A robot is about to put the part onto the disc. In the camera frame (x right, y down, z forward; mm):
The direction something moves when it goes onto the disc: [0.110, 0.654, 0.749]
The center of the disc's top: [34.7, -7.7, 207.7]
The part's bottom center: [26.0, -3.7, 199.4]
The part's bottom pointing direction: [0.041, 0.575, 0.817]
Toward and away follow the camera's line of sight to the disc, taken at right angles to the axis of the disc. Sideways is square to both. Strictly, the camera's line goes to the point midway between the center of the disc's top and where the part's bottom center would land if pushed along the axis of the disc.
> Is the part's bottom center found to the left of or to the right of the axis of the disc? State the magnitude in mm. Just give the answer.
7.4 mm left

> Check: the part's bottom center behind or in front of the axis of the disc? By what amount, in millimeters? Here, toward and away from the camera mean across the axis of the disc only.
9.2 mm in front

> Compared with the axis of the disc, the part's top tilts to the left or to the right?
right

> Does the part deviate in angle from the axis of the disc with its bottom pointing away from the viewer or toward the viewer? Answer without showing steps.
away
